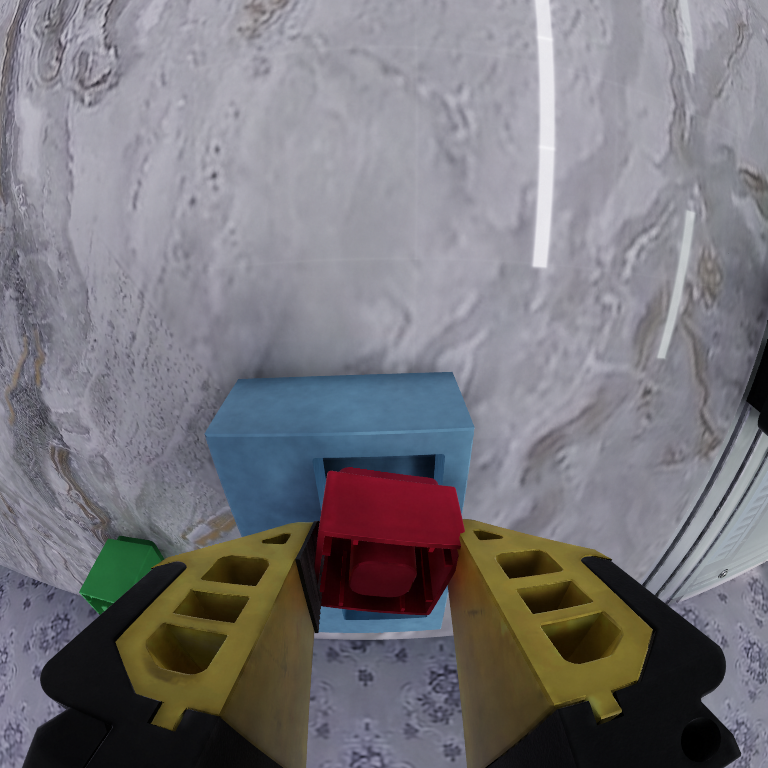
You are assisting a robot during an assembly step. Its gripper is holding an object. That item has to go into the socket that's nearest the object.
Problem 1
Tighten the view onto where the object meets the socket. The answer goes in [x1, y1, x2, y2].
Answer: [260, 360, 500, 600]
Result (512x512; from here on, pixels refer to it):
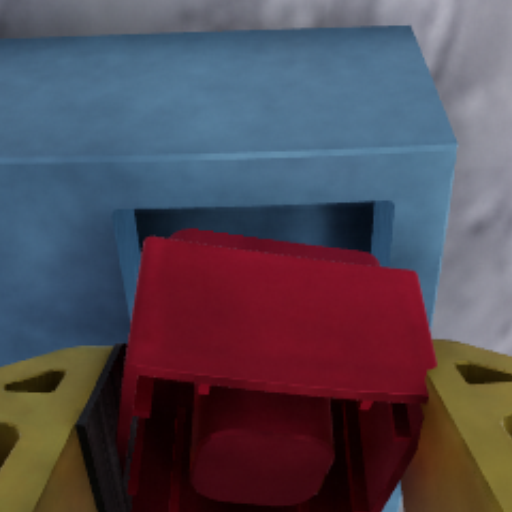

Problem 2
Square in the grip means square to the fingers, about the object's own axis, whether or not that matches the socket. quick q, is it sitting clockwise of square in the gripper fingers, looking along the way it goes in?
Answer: yes

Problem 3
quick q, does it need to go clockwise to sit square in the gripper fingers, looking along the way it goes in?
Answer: no

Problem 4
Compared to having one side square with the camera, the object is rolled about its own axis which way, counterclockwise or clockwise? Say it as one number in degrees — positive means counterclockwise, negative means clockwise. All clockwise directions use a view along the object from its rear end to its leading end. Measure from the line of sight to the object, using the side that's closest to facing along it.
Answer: -11

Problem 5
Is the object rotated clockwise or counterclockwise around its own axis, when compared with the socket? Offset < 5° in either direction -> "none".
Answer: Clockwise

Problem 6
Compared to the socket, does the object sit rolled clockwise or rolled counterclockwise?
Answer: Clockwise

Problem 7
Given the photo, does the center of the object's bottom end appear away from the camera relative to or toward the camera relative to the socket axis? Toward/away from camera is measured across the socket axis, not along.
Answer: Toward

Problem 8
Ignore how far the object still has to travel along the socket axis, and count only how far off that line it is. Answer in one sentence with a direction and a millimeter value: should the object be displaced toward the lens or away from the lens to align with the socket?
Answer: It should be displaced 4 mm away from the lens.
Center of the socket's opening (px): (256, 306)
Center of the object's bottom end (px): (259, 314)
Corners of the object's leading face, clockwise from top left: (168, 222), (386, 251), (334, 387), (146, 364)
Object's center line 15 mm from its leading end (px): (259, 405)
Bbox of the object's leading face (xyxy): [146, 222, 386, 387]
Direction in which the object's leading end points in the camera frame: [-0.01, -0.47, 0.88]
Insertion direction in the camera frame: [-0.02, -0.47, 0.88]
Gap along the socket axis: 5 mm
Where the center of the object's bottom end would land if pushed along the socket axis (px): (258, 286)
